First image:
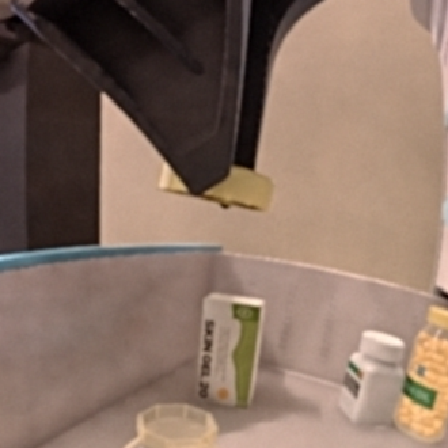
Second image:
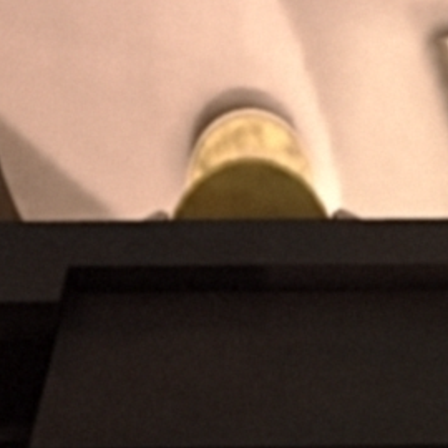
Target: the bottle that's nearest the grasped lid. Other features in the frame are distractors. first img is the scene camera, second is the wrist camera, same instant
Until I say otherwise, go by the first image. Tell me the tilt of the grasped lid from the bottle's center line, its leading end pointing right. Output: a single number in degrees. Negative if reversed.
-8
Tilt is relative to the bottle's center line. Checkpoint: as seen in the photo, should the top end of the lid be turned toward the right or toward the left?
left
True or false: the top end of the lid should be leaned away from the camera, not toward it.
True
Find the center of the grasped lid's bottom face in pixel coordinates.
(213, 199)
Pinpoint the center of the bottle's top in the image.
(177, 421)
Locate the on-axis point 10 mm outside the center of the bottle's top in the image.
(179, 397)
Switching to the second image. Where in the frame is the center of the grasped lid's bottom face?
(250, 248)
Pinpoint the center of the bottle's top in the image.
(252, 199)
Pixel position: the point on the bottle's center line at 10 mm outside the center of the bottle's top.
(253, 206)
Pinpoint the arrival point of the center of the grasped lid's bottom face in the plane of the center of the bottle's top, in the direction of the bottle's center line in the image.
(244, 176)
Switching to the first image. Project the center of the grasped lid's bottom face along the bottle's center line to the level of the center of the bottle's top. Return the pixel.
(197, 422)
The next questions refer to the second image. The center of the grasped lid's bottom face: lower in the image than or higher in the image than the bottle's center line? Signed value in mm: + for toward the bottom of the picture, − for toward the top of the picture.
-7.1
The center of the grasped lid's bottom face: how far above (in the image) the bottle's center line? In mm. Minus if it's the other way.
7.1
